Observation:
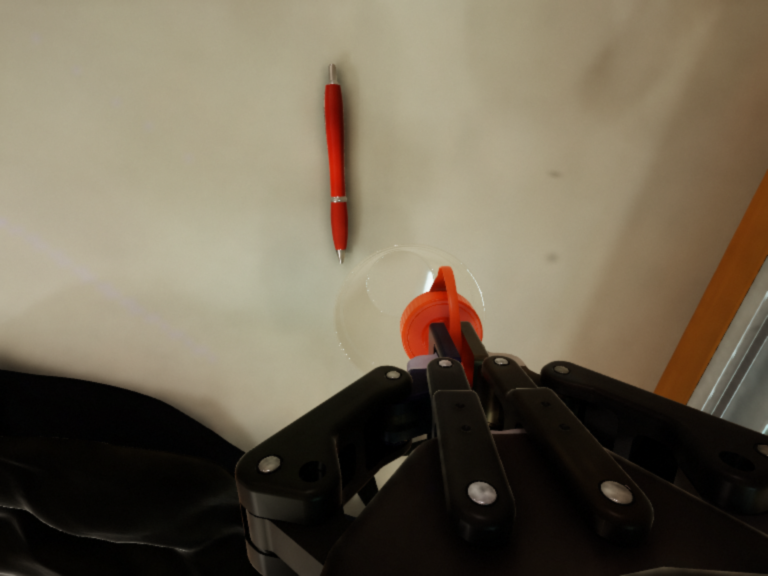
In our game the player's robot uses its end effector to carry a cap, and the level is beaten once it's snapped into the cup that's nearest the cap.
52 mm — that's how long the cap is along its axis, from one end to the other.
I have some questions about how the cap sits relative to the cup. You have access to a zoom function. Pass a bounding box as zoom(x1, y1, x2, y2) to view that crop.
zoom(260, 180, 560, 480)
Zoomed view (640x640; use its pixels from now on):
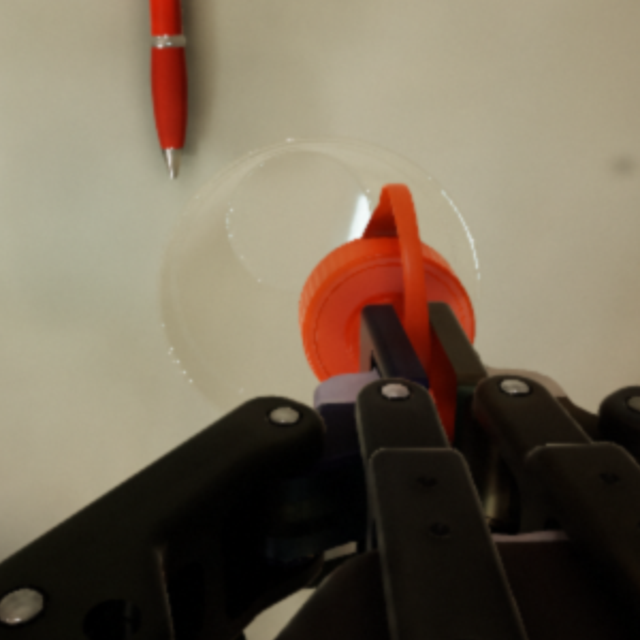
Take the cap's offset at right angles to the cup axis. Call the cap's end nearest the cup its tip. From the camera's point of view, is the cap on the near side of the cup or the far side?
The near side.
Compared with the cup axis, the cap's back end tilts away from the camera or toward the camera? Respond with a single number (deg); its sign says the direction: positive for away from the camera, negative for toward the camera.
0
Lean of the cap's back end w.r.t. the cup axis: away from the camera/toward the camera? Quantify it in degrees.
0°
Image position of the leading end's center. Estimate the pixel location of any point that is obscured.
(381, 308)
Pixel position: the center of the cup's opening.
(319, 298)
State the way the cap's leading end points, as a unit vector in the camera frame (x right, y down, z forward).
[-0.01, -0.29, 0.96]
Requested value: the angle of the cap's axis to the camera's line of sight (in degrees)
24°
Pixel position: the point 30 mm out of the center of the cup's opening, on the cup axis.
(329, 341)
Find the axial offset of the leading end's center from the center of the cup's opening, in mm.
25 mm
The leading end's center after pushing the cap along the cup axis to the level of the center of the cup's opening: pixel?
(366, 275)
